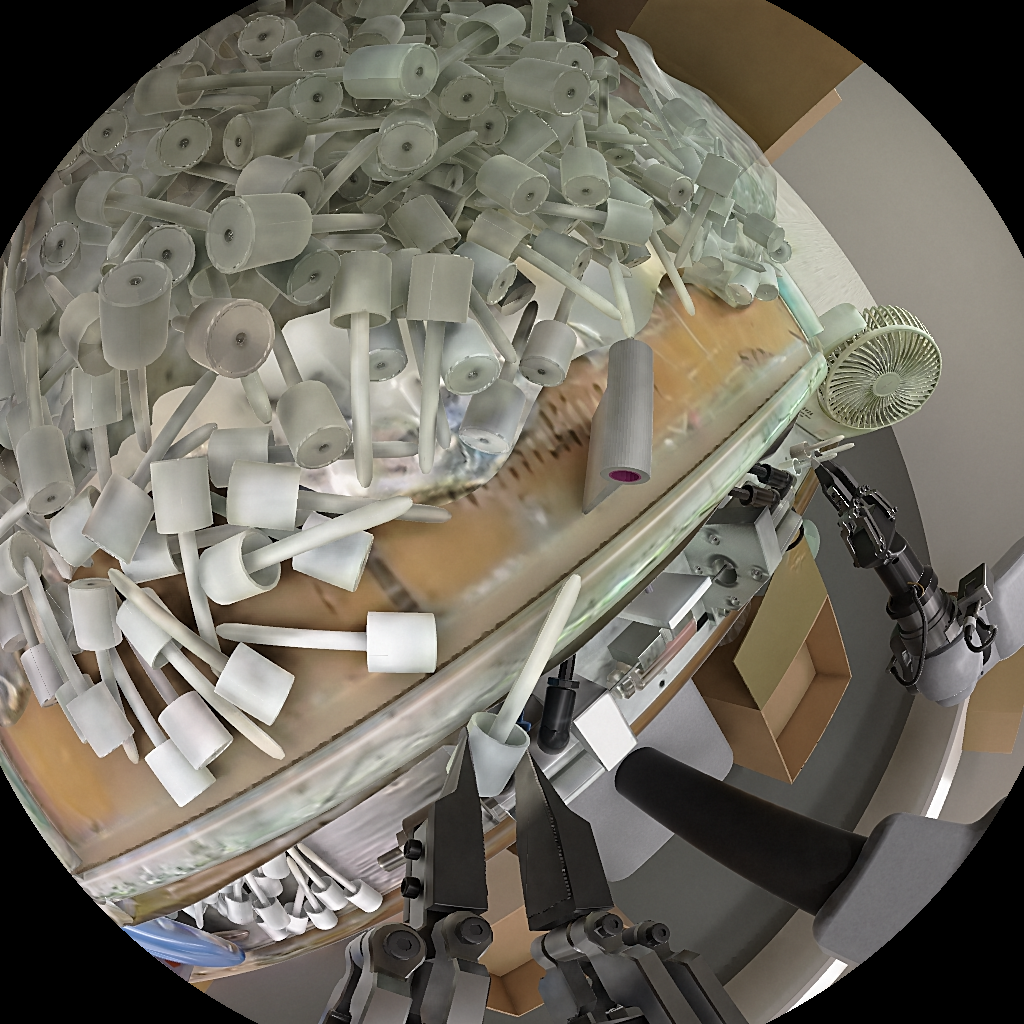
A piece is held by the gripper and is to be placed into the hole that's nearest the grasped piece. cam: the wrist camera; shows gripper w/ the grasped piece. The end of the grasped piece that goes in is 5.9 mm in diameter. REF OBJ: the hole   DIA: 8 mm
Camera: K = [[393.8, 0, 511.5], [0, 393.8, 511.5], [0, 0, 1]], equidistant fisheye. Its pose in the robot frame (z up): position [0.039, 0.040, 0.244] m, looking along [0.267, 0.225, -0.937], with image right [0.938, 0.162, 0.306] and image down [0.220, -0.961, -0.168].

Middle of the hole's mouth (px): (625, 476)
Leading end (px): (577, 574)
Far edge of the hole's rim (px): (623, 480)
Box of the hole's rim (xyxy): [611, 471, 638, 481]
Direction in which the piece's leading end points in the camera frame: [0.42, -0.91, 0.08]
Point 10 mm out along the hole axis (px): (622, 510)
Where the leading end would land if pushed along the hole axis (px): (589, 482)
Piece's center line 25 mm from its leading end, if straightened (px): (564, 659)
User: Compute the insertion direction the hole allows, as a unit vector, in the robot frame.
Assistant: [0.00, 1.00, 0.00]
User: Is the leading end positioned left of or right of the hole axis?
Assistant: Left
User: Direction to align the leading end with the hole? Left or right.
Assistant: Right
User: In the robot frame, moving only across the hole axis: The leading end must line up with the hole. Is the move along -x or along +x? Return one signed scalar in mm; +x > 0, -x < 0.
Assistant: +4.9
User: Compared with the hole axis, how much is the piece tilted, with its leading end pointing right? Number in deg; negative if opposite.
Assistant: +16.6
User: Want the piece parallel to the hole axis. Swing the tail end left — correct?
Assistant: No
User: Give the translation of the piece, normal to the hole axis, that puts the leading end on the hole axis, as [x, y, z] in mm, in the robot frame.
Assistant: [4.9, 0.0, 12.3]
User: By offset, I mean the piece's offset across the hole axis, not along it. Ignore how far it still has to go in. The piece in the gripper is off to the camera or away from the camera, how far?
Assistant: Away from the camera, 8.3 mm.
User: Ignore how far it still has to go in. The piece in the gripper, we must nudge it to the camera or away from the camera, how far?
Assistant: To the camera, 8.3 mm.
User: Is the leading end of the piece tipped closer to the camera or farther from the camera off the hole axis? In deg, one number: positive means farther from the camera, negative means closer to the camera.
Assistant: -4.6
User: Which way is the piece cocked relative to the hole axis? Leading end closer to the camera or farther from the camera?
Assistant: Closer
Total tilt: 17.2 degrees
